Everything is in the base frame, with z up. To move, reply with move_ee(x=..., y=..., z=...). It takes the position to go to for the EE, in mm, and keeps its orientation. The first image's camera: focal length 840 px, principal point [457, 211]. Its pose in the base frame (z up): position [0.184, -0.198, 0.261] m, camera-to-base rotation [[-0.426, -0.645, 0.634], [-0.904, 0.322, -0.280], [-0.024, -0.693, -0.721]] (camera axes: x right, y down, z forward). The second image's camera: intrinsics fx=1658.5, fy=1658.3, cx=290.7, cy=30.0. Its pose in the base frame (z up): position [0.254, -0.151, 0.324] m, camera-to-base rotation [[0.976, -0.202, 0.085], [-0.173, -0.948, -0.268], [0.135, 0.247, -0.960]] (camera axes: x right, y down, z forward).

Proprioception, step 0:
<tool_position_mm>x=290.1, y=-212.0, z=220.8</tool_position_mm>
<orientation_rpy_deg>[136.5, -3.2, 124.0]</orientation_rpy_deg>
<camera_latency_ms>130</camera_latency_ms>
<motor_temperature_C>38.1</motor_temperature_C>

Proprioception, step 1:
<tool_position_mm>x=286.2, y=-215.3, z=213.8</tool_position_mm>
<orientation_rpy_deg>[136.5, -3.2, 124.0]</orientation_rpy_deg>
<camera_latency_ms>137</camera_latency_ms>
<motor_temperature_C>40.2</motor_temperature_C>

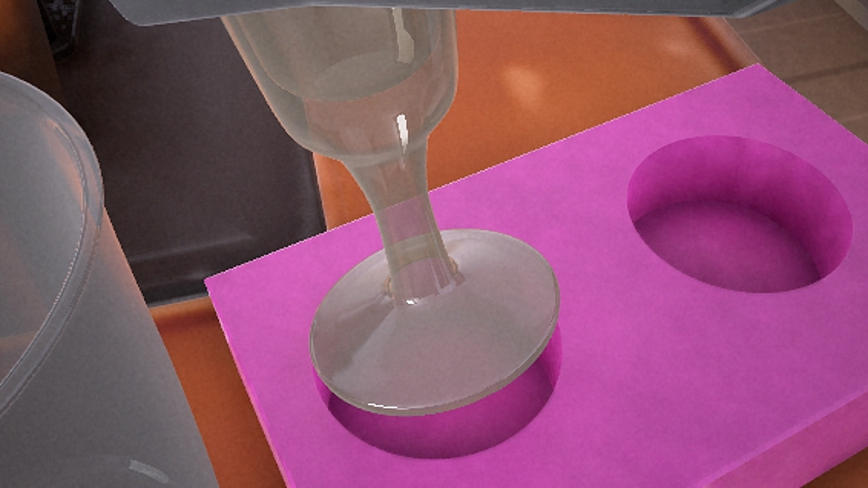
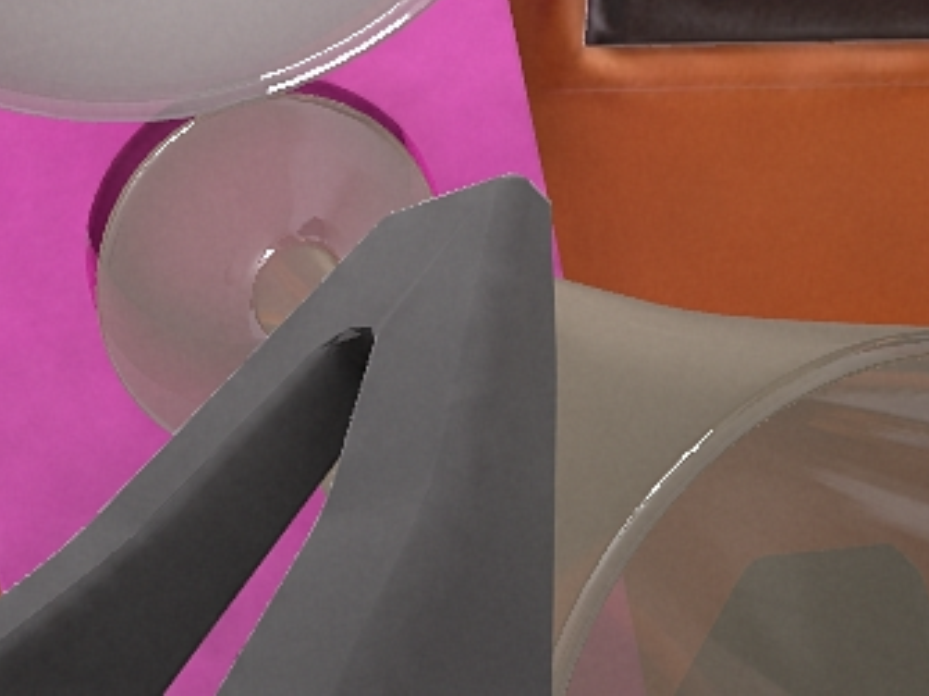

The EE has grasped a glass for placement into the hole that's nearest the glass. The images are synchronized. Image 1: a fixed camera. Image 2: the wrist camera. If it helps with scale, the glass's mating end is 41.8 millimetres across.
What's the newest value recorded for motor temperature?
40.2 C
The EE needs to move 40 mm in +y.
move_ee(x=286.2, y=-175.3, z=213.8)
